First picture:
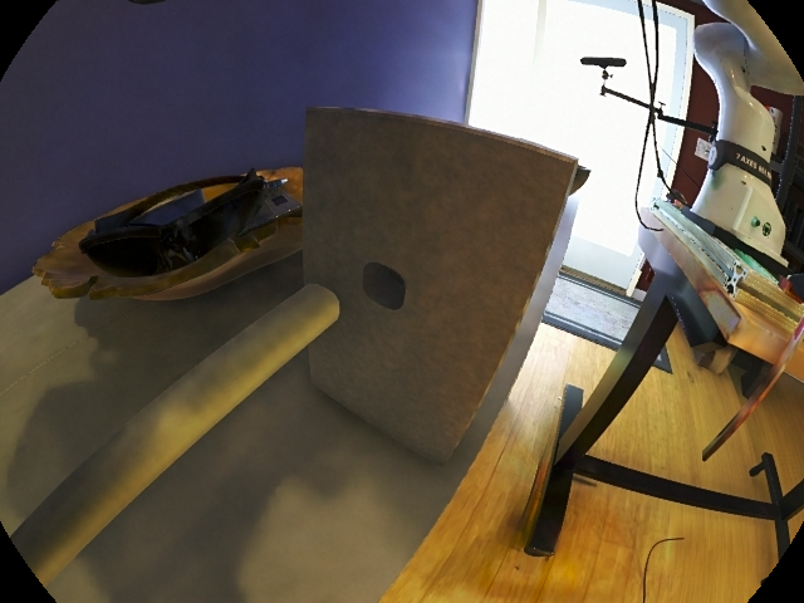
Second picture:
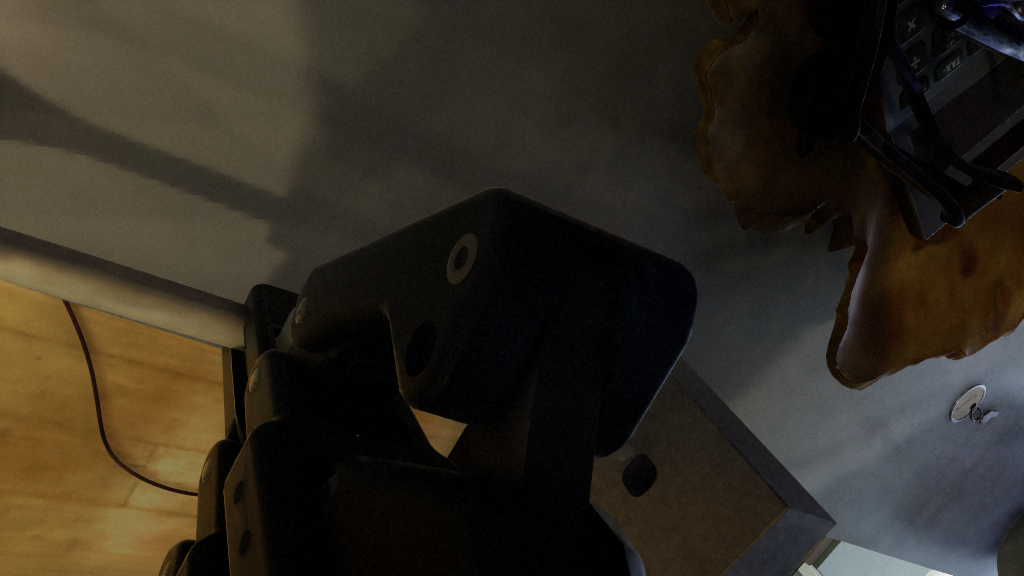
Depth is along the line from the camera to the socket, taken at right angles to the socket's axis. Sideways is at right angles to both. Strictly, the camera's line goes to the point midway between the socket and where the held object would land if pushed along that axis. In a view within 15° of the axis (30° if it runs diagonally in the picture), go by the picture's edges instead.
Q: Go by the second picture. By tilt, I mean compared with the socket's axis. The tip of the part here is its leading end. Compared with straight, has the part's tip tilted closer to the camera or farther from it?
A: Closer to the camera.

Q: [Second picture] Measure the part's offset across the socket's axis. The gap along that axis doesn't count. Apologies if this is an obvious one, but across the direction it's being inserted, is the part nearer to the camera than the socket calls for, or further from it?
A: nearer

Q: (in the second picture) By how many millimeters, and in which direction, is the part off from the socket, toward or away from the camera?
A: 2.8 mm toward the camera

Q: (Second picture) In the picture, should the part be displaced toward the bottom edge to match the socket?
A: Yes
